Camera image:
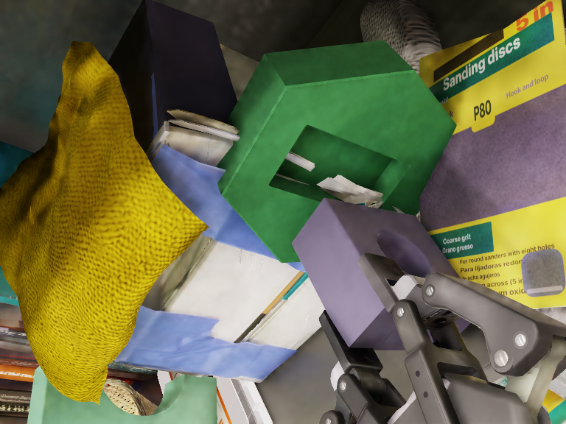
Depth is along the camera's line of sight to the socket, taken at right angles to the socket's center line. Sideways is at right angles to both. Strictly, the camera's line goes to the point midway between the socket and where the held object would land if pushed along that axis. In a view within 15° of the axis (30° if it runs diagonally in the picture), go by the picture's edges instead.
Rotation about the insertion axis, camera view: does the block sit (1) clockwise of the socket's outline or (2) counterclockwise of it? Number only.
2
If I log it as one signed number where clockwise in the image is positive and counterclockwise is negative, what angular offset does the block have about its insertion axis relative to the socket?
-2°
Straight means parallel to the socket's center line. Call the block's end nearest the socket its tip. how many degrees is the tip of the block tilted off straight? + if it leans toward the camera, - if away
+8°
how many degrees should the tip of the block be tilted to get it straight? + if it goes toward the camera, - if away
-8°
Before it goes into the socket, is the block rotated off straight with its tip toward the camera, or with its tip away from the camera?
It's rotated with its tip toward the camera.
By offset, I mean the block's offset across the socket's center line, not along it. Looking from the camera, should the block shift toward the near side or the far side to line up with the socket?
Near side
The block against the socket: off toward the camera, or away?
away
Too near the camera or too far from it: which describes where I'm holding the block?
Too far from it.
